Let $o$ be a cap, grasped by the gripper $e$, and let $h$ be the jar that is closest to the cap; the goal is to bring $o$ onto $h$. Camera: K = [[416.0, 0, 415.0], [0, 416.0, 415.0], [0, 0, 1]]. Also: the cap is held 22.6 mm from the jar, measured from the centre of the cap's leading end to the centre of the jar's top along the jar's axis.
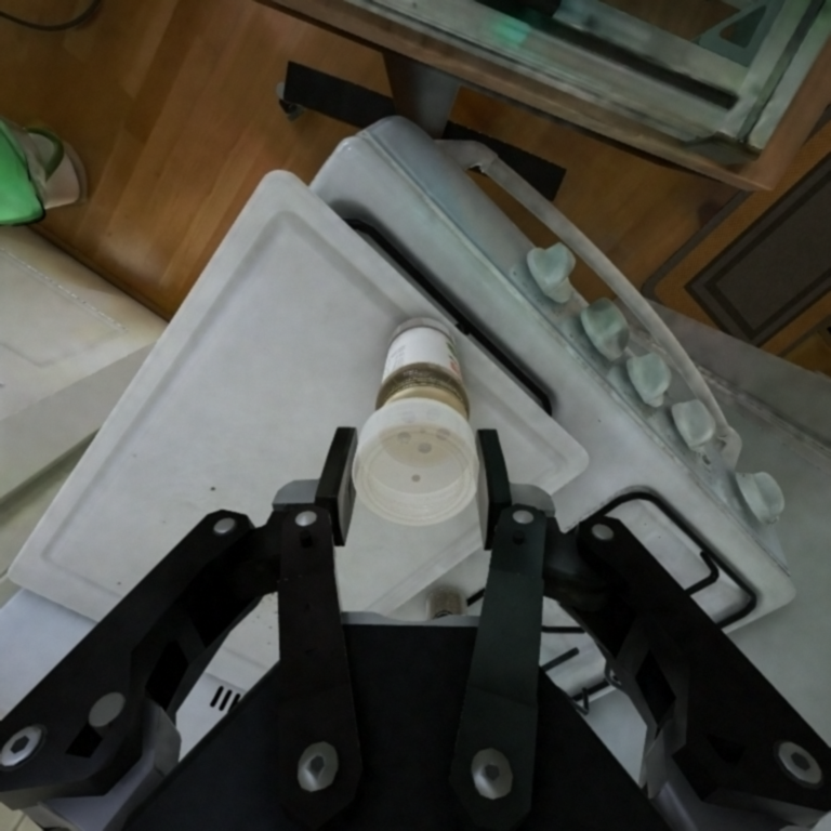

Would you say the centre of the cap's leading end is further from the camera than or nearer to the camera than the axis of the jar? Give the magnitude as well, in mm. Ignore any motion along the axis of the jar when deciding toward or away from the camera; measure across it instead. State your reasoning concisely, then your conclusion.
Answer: Leading end at [416, 449], jar at [422, 430]
Gap along the axis ≈ 22.6 mm
Pushed straight on, it lands at [417, 421]
Its miss has a component of 9.4 px nearer to the camera
Scale that way ≈ 2.05 px/mm
Offset = 9.4 / 2.05 = 4.6 mm
So: Nearer, 4.6 mm
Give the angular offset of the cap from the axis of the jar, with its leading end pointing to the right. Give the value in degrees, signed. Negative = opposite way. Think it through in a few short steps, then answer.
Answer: Leading end at [416, 449]
10 mm back along its center line: [416, 465]
If it were straight, that would be at [416, 464]
The difference has a component of 0.0 px to the left
At about 2.82 px/mm, that's 0.0 / 2.82 = 0.0 mm
Its tail end leans asin(0.0 / 10) = 0° that way
So: 0
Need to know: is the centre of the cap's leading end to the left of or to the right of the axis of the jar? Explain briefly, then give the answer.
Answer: Leading end at [416, 449], jar at [422, 430]
Gap along the axis ≈ 22.6 mm
Pushed straight on, it lands at [417, 421]
Its miss has a component of 5.2 px to the left
Scale that way ≈ 2.34 px/mm
Offset = 5.2 / 2.34 = 2.2 mm
So: Left
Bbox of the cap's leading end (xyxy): [358, 397, 475, 495]
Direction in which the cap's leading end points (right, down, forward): [0.02, -0.47, 0.88]
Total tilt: 1 degree
